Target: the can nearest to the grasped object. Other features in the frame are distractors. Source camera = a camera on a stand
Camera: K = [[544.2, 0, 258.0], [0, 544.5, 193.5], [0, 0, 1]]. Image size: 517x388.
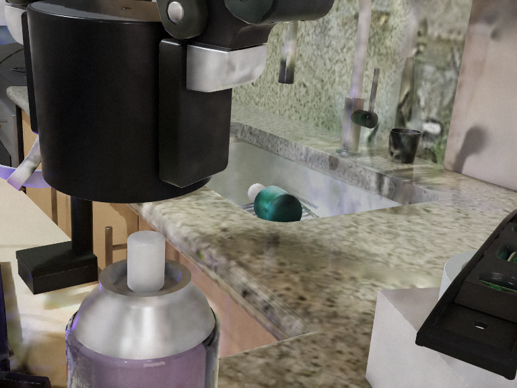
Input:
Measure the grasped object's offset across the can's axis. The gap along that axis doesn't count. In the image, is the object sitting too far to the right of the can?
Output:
No

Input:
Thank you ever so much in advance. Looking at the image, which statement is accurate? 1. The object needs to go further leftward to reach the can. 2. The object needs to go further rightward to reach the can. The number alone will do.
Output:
2

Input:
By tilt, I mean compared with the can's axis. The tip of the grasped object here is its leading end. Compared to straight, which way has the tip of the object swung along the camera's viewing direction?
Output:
Away from the camera

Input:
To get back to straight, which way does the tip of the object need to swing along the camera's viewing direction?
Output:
Toward the camera
